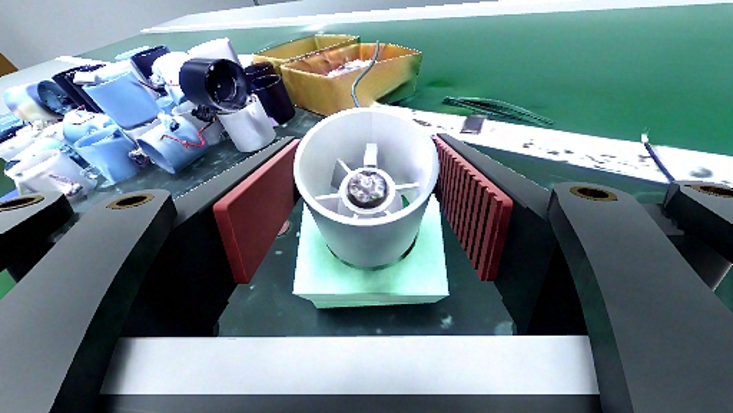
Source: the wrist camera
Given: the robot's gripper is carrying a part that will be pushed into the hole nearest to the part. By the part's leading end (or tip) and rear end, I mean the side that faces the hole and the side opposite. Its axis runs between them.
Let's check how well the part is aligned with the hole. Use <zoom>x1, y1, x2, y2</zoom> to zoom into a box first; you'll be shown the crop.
<zoom>240, 110, 460, 330</zoom>
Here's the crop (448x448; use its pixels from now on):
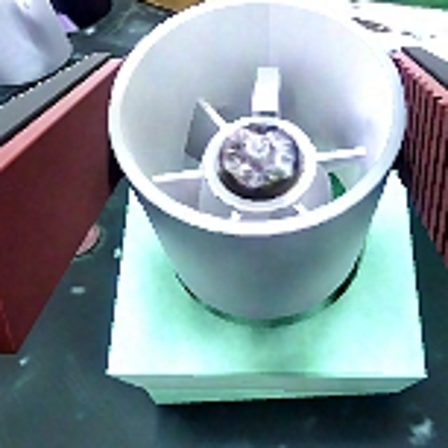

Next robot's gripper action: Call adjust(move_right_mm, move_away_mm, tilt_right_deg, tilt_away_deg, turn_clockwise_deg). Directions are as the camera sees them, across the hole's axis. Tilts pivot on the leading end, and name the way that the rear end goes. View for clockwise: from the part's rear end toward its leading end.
adjust(0.6, -0.4, -2, -3, 0)
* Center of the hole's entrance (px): (265, 226)
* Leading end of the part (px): (262, 220)
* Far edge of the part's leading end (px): (252, 138)
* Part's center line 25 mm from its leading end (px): (260, 176)
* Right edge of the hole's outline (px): (365, 214)
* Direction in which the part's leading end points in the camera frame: [0.03, 0.47, 0.88]
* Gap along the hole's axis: 0.35 cm
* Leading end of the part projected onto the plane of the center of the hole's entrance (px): (263, 225)
